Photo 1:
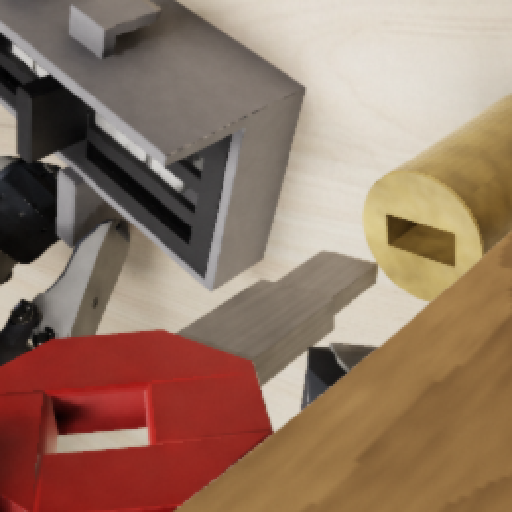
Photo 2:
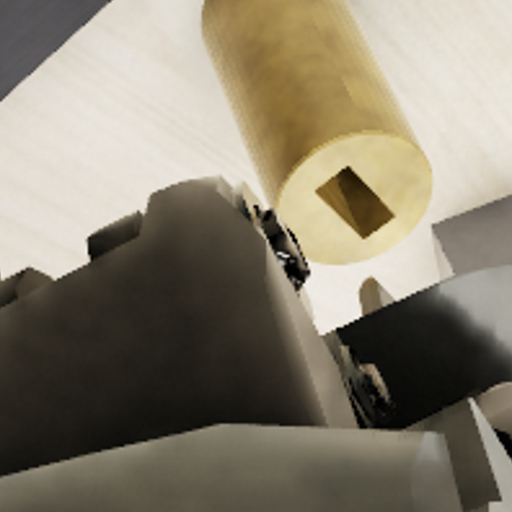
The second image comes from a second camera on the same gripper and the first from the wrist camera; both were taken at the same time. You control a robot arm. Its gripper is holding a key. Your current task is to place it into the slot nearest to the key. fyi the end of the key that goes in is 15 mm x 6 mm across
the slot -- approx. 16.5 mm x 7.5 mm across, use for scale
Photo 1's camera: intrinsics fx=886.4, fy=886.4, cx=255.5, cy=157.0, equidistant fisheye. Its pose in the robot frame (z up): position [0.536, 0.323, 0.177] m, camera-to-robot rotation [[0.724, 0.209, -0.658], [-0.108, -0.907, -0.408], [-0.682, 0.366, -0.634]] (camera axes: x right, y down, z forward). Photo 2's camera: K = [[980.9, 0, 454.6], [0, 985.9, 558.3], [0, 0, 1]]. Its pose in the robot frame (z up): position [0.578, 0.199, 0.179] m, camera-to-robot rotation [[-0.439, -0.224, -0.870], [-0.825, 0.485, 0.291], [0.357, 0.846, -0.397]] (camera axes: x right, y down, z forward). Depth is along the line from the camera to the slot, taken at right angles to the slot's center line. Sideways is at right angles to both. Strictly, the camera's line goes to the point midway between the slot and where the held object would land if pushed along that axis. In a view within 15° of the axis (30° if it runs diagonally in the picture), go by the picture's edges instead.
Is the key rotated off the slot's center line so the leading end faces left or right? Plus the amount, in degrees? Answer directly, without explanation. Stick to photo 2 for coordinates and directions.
Right, 9°
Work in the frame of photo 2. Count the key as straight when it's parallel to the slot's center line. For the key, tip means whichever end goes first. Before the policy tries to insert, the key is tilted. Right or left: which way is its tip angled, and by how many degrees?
Right, 9 degrees
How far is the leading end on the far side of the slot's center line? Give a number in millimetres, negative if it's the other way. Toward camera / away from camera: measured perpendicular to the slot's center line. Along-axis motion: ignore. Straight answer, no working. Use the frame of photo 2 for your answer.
3.6
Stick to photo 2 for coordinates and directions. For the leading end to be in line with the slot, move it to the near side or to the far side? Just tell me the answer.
Near side
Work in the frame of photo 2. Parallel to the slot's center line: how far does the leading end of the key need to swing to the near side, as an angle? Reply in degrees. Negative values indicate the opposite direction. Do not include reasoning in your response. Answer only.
5
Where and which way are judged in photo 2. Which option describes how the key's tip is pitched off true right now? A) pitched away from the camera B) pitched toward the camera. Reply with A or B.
A
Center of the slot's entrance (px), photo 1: (420, 239)
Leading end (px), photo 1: (356, 261)
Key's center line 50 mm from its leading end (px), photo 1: (180, 385)
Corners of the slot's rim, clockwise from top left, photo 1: (386, 213), (455, 234), (455, 267), (387, 245)
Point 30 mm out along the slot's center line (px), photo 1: (325, 312)
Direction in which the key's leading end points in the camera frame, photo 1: [0.59, -0.28, 0.76]
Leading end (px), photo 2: (382, 292)
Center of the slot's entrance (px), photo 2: (356, 204)
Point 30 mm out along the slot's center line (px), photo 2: (414, 332)
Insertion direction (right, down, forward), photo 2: [-0.36, -0.85, 0.40]
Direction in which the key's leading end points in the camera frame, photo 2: [-0.20, -0.86, 0.47]
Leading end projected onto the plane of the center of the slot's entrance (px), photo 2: (351, 222)
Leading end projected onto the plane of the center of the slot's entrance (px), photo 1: (407, 223)
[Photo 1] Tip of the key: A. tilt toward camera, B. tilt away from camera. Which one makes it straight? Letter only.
A
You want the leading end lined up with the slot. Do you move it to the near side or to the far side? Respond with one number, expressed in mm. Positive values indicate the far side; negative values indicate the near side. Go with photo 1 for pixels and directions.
0.0
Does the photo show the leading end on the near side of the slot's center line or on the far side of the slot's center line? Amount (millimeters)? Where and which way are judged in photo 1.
0.0 mm
